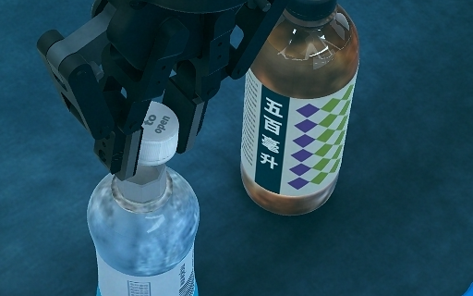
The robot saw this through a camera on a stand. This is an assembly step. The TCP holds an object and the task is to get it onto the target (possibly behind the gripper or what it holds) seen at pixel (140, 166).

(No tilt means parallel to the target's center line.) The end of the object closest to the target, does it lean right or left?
It leans left.
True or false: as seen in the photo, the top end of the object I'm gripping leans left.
False
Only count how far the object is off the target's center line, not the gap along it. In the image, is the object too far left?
No
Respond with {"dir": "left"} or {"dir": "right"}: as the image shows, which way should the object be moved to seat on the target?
{"dir": "left"}
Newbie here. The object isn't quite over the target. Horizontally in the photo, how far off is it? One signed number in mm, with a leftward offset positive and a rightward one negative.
-3.1 mm
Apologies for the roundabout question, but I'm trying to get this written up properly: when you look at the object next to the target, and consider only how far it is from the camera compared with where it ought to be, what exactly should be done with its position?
Move it closer to the camera
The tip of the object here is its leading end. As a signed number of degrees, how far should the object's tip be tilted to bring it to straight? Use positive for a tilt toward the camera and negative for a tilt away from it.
-8°
